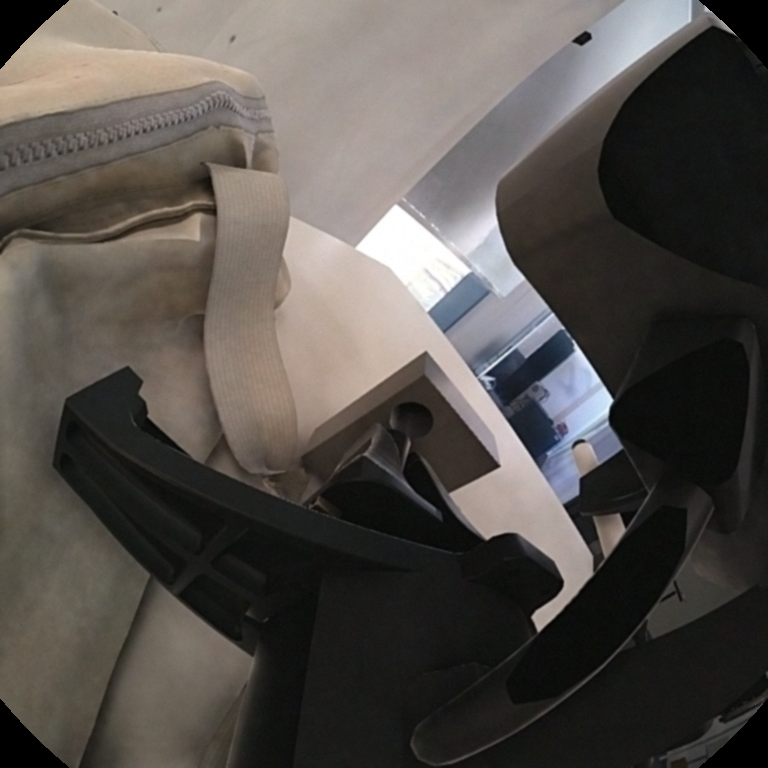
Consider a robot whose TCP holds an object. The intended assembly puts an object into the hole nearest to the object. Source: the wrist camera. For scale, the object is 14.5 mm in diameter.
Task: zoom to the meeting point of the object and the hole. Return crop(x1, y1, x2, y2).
crop(320, 360, 460, 500)
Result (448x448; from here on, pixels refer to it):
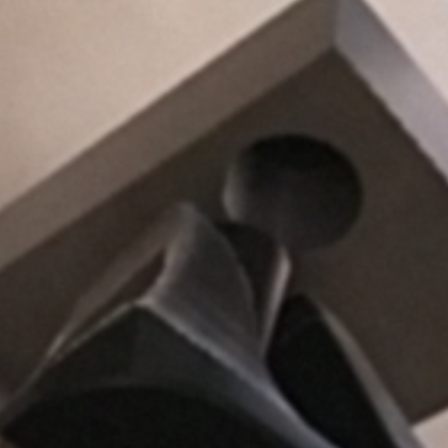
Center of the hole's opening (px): (292, 195)
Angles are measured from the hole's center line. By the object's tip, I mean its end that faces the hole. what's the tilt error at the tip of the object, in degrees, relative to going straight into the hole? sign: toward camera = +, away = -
+6.9°
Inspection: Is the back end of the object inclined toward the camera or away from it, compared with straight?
The back end is inclined 6.9° away from the camera.
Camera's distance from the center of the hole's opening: 15.0 cm
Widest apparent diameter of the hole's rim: 141 px
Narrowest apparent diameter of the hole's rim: 117 px
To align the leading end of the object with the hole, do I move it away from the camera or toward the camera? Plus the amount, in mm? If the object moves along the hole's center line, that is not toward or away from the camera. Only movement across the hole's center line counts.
Toward, 9.6 mm
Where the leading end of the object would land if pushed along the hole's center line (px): (240, 244)
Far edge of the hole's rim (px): (283, 251)
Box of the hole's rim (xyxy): [222, 134, 363, 251]
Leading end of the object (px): (237, 259)
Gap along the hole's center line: 3.5 mm
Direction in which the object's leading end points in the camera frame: [0.23, -0.55, 0.80]
